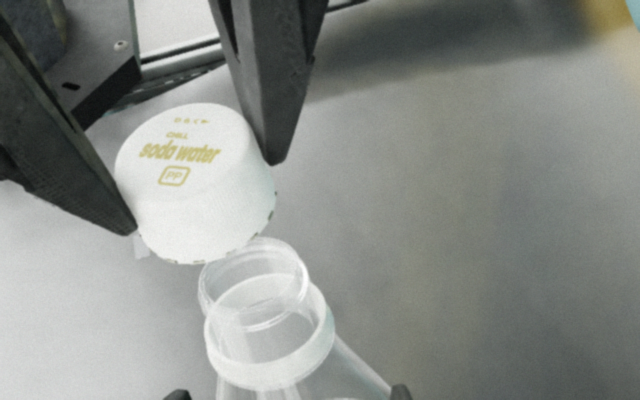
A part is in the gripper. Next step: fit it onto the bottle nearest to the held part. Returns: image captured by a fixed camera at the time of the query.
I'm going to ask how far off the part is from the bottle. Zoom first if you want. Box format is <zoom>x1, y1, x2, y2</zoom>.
<zoom>20, 80, 340, 400</zoom>
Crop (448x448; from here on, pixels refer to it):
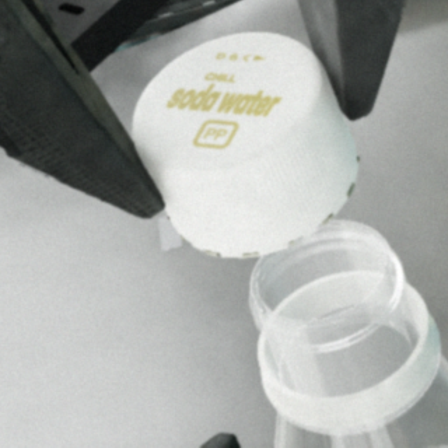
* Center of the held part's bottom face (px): [263, 182]
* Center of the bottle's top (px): [320, 271]
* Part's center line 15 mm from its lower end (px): [232, 113]
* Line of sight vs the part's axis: 47°
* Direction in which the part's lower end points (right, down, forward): [0.23, 0.68, 0.70]
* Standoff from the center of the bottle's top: 27 mm
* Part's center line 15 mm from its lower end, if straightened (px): [236, 108]
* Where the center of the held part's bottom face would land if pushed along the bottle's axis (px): [307, 303]
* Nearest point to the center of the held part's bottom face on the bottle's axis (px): [278, 150]
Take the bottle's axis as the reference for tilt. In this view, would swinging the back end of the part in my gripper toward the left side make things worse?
Yes
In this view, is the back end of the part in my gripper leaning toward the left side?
Yes
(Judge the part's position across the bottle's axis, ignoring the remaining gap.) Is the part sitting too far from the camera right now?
No
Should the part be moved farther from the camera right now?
Yes
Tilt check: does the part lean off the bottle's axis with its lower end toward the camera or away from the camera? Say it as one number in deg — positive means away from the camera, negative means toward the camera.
3
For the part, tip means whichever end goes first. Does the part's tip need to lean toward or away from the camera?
It needs to lean toward the camera.
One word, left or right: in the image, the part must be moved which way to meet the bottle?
right
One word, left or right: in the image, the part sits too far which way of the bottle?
left
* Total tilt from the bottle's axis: 4°
